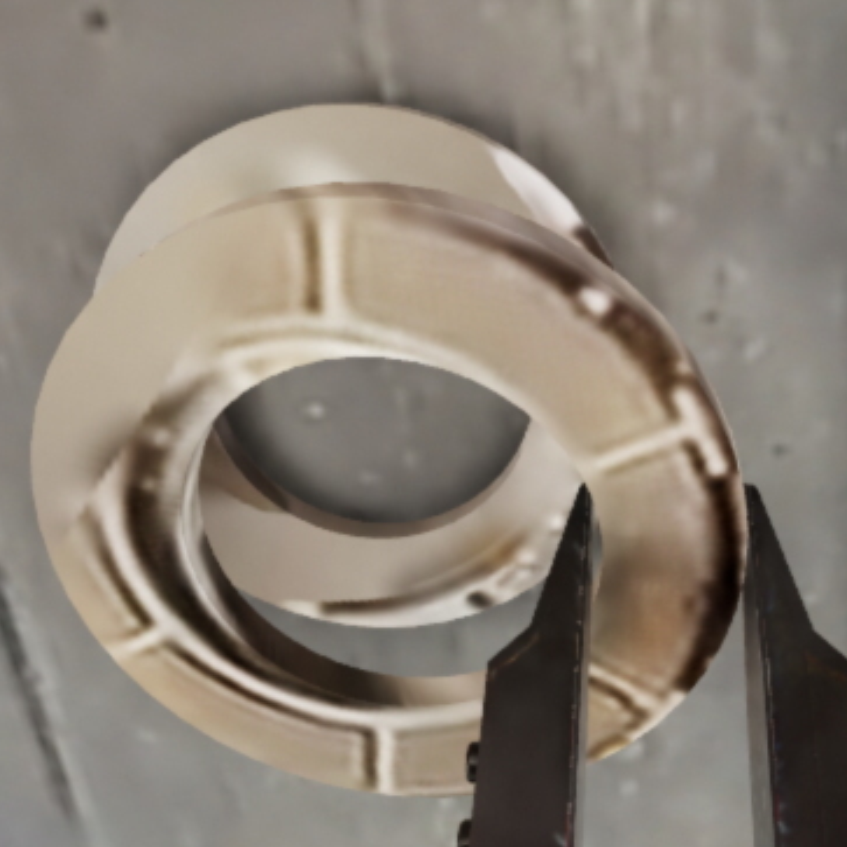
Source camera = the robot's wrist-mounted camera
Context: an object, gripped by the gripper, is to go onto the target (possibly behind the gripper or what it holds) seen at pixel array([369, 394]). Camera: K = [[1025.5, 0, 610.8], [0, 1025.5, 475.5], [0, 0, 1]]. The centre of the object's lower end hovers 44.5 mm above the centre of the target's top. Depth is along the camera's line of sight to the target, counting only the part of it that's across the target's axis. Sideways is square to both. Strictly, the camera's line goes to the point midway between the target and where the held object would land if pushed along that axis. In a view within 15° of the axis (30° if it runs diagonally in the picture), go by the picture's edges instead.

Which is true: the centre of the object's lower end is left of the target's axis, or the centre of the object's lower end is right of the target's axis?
right
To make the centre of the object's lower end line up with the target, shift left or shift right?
left
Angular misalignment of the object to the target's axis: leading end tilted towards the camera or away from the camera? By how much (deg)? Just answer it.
towards, 7.6 degrees
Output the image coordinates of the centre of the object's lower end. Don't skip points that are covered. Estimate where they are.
[402, 524]
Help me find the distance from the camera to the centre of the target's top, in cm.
20.0 cm
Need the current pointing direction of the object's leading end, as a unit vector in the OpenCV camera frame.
[0.03, -0.51, 0.86]
